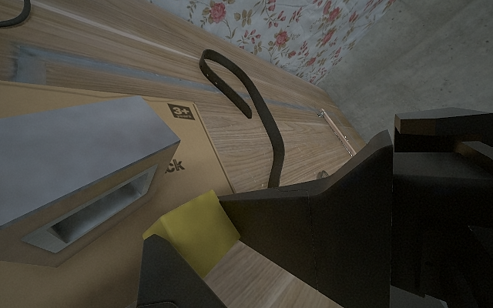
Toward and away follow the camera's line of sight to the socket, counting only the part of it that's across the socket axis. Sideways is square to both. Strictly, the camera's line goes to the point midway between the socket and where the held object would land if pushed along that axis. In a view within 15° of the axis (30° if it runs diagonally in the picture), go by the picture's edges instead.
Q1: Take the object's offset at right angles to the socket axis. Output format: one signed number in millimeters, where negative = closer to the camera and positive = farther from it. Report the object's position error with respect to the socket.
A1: 4.0

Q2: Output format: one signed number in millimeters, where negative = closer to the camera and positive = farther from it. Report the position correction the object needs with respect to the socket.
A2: -4.0

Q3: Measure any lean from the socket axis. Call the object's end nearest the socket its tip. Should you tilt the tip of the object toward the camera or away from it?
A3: toward

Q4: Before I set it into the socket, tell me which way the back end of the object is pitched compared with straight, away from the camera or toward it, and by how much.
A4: Toward the camera by 3°

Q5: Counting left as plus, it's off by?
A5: -16.2 mm

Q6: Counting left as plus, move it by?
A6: 16.2 mm

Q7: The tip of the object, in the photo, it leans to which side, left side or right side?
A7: right

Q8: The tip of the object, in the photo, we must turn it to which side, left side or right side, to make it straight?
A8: left

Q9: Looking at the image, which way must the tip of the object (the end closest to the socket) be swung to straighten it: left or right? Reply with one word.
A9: left
